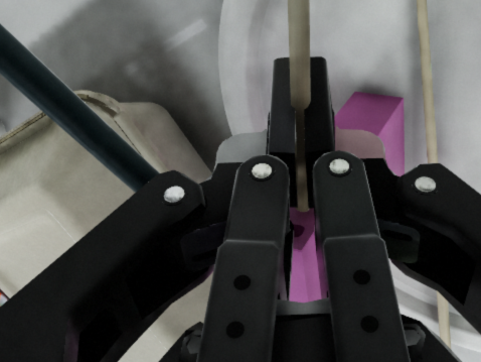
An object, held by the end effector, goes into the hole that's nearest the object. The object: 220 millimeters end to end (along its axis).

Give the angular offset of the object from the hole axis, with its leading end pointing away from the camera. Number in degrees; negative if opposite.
12.8
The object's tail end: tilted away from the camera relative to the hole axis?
No
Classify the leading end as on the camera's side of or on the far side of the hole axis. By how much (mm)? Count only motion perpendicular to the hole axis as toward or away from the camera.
9.1 mm to the far side
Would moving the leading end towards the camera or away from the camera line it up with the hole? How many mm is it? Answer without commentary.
9.1 mm towards
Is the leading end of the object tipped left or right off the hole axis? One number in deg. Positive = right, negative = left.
-3.7
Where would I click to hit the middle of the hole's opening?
[294, 230]
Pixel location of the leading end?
[302, 206]
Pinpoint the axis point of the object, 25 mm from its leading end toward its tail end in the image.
[301, 147]
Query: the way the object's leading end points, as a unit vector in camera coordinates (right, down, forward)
[-0.01, 0.72, 0.69]
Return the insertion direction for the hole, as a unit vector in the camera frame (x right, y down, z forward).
[0.08, 0.85, 0.52]
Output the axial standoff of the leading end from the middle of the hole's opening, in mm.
1.2
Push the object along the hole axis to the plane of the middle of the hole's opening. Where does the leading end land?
[303, 209]
